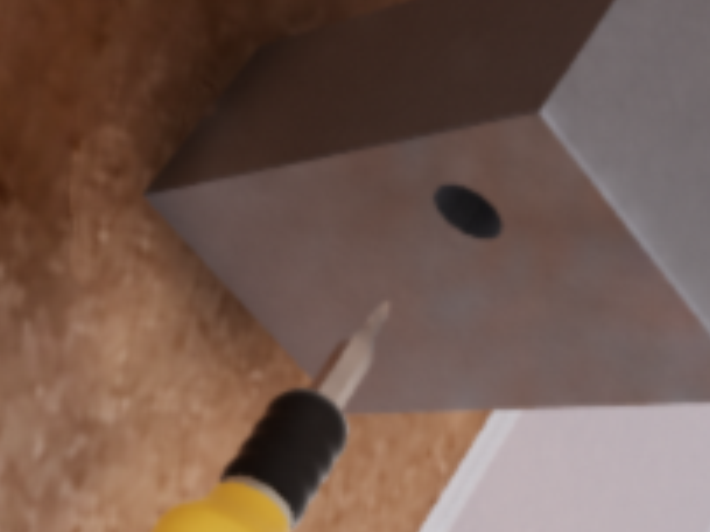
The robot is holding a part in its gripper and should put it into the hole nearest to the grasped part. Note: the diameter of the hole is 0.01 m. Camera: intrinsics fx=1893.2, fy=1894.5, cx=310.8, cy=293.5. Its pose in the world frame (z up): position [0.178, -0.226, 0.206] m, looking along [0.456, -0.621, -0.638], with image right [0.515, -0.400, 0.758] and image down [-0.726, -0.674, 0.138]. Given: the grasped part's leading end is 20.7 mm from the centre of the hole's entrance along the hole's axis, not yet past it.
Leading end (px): [387, 303]
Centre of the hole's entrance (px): [467, 212]
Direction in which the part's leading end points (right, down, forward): [0.44, -0.63, 0.64]
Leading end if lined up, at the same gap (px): [388, 329]
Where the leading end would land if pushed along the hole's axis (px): [468, 184]
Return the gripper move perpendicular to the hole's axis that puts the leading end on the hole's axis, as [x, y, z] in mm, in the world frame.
[0.0, -5.4, -2.5]
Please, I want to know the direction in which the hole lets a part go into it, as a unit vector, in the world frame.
[1.00, 0.00, 0.00]
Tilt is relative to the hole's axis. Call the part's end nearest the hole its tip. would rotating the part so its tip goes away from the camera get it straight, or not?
no
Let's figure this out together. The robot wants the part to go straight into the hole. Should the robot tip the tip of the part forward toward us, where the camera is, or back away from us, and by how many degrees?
Forward toward us, 13 degrees.
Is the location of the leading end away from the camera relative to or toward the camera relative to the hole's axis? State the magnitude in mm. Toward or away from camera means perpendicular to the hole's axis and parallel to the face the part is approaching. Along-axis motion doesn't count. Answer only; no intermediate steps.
5.7 mm toward
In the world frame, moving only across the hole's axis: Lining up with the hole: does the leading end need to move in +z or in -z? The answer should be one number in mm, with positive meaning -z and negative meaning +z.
2.5
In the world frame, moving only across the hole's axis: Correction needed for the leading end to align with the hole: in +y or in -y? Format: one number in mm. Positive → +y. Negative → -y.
-5.4
